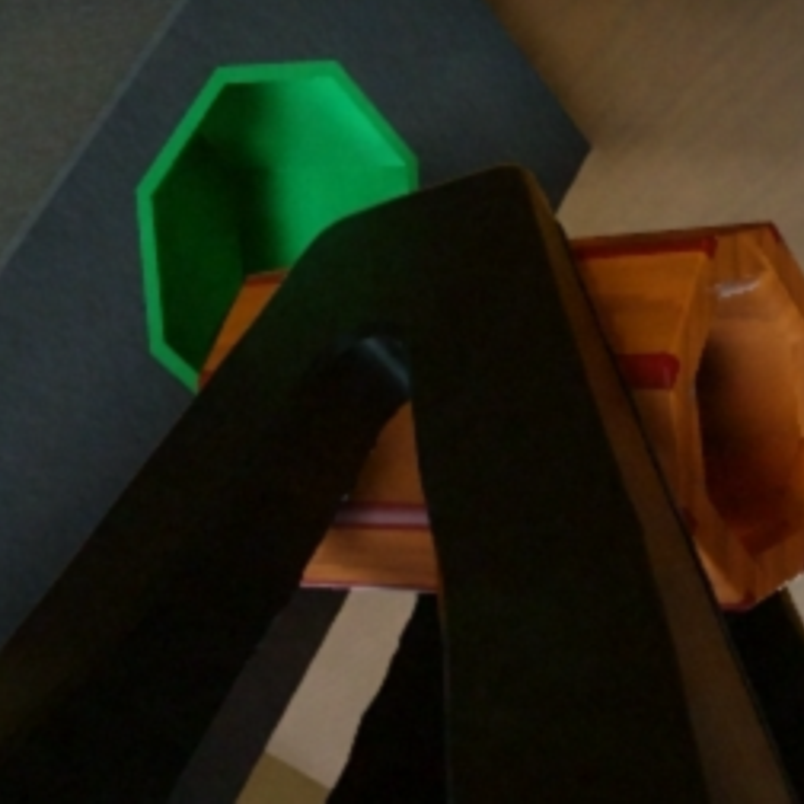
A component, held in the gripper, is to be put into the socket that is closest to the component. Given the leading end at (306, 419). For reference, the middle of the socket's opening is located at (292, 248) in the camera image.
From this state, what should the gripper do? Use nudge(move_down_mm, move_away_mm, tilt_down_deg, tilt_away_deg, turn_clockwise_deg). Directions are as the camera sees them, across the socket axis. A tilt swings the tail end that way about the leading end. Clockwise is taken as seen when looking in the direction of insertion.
nudge(-11.7, 0.8, 6, -8, 0)
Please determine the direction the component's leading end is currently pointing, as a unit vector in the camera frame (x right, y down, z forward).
[-0.80, 0.04, 0.60]
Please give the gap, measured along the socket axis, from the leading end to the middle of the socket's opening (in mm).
3.9
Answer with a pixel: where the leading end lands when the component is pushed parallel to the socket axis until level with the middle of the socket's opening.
(269, 413)
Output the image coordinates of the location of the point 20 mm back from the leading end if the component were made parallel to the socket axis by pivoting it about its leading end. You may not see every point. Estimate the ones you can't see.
(525, 449)
